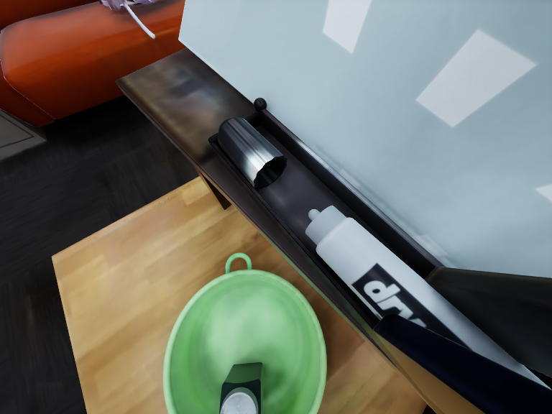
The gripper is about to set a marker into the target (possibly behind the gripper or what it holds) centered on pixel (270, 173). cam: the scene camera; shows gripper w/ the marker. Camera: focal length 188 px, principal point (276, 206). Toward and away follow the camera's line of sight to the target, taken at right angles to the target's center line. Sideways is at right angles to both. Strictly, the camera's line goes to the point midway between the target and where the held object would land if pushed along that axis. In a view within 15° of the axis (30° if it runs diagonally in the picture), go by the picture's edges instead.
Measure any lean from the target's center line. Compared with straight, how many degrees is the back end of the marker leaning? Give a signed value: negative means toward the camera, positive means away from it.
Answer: -6°
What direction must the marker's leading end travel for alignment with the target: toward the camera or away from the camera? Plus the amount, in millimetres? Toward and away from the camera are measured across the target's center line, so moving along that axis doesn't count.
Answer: away, 1.4 mm
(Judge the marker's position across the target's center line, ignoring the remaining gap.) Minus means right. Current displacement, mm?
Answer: -0.9 mm
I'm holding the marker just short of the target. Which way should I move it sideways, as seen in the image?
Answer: Left.
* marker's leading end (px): (310, 210)
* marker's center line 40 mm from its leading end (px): (404, 301)
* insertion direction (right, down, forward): [-0.63, -0.71, 0.31]
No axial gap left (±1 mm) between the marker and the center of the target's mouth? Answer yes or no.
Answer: no
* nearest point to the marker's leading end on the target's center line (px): (308, 212)
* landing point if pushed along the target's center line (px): (271, 170)
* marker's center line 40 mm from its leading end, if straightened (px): (396, 301)
